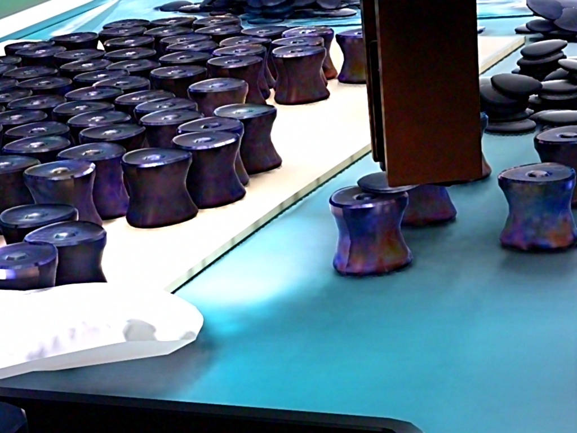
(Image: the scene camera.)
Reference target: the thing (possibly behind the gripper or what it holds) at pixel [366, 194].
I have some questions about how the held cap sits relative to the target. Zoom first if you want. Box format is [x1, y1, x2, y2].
[310, 50, 510, 250]
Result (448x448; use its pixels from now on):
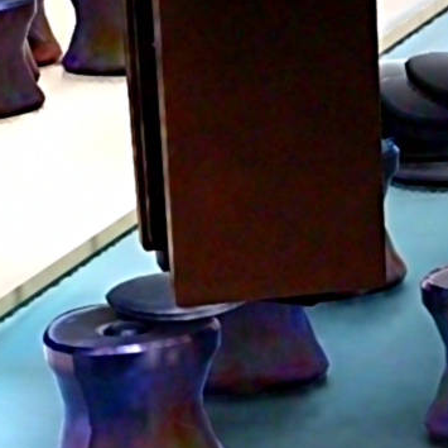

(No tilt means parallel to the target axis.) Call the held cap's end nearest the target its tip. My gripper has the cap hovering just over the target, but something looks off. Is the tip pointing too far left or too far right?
Too far right.

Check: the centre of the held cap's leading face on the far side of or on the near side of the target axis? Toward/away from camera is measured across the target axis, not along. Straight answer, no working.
far side

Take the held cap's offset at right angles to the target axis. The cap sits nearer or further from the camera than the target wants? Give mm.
Further, 3.5 mm.
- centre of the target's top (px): [126, 324]
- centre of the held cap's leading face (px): [183, 299]
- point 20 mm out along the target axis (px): [116, 173]
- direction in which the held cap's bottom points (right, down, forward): [0.11, 0.96, 0.27]
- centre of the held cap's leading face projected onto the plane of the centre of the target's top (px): [184, 313]
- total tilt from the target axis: 1.7 degrees
